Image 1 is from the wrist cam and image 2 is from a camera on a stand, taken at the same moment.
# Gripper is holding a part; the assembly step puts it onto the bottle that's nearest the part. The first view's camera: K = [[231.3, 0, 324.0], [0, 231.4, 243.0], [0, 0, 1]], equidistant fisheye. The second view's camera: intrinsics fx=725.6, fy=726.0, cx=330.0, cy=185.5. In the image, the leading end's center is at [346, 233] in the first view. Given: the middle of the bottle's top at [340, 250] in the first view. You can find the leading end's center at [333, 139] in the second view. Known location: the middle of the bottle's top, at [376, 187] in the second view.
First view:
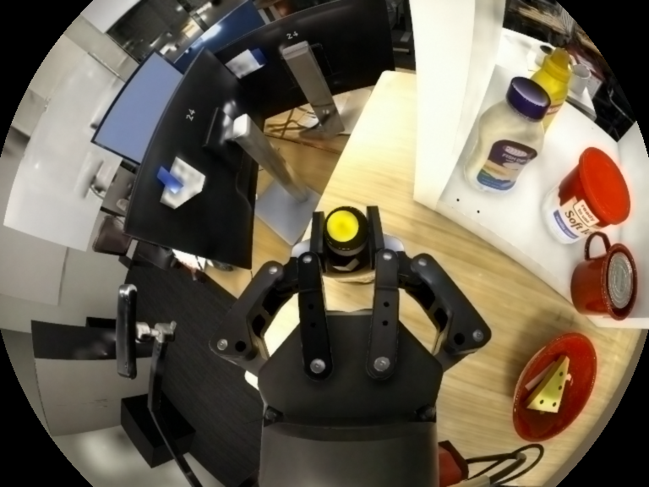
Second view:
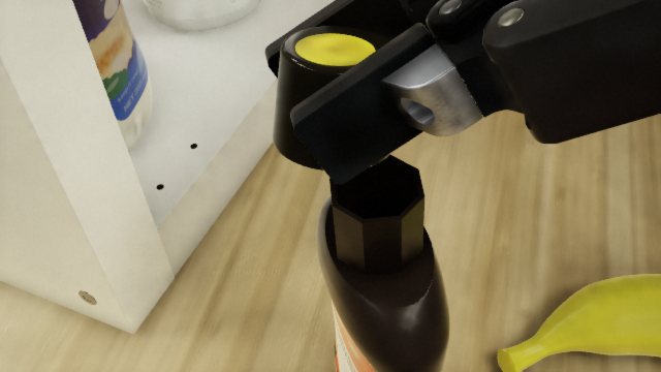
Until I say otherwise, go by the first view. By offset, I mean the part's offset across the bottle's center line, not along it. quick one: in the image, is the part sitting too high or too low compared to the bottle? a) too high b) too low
a
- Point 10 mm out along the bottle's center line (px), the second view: [375, 160]
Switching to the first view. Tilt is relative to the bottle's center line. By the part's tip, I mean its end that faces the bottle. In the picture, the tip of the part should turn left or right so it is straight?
right
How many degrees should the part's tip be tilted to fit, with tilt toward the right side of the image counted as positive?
11°
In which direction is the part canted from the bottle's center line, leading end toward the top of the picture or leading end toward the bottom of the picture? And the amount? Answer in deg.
Up, 9 deg
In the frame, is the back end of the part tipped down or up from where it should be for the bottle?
down
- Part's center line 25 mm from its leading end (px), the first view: [346, 228]
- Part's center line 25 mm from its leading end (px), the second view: [338, 50]
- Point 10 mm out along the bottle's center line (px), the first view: [336, 248]
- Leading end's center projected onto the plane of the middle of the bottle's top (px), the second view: [336, 172]
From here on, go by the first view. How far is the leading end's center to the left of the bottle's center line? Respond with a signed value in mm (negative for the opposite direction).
-8.3
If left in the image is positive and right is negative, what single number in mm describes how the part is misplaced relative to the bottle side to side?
-8.3 mm
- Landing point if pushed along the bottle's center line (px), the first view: [350, 238]
